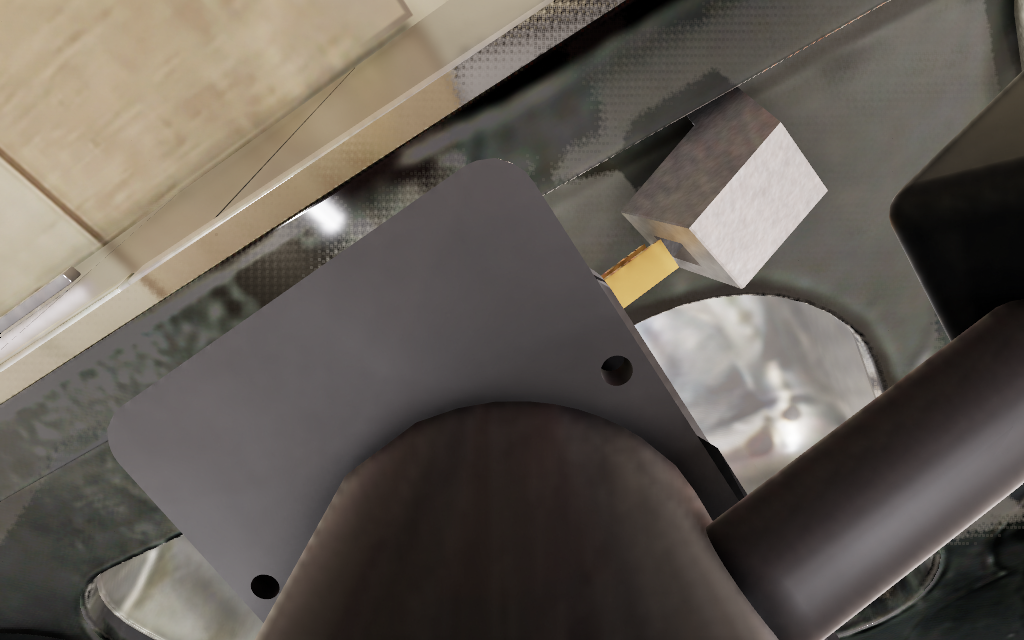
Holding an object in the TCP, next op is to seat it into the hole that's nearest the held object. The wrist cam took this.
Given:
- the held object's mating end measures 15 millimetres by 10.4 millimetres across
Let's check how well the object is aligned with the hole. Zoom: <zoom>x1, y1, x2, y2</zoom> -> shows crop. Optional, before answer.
<zoom>590, 190, 730, 330</zoom>
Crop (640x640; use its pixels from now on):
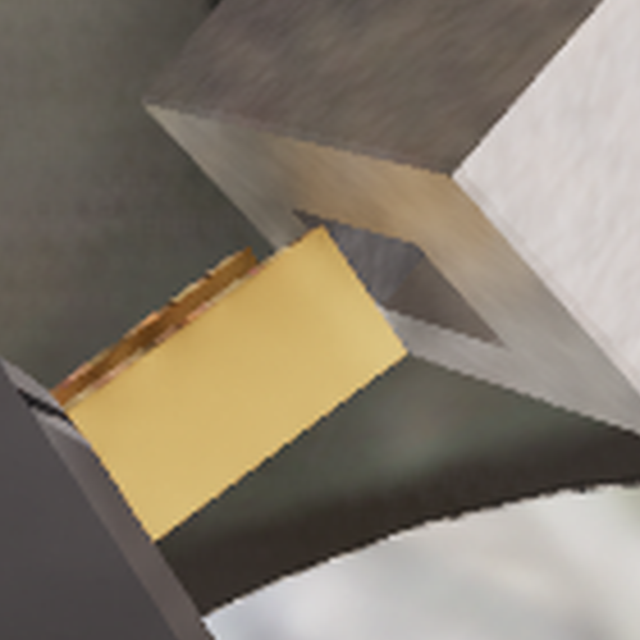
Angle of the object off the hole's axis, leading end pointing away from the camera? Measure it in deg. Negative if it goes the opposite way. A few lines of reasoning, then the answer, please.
If it were straight, the object would be seen about 77° from end-on
It's seen about 68° from end-on
Its rear end leans 77 - 68 = 9° toward the camera, so its leading end points away from the camera
So: 9
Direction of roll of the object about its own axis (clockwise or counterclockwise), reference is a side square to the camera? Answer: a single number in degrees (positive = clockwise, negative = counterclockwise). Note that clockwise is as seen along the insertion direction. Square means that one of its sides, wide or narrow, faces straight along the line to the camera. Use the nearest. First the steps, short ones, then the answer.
Across its leading end, its midline runs from (277, 239) to (359, 361)
Square to the camera, that would run from (273, 241) to (364, 359)
So it's rolled about 10° clockwise
So: 10
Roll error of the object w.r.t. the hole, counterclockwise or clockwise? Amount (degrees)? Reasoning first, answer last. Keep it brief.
Across its leading end, its midline runs from (277, 239) to (359, 361)
Matched to the hole, that would run from (288, 239) to (348, 360)
So it's rolled about 18° counterclockwise
So: 18° counterclockwise
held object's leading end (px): (318, 300)
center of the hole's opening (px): (397, 277)
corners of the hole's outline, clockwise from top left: (289, 208), (416, 243), (510, 350), (380, 307)
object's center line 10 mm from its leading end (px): (208, 382)
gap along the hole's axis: 4.7 mm
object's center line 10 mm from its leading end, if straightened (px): (225, 408)
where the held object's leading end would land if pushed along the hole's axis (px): (362, 249)
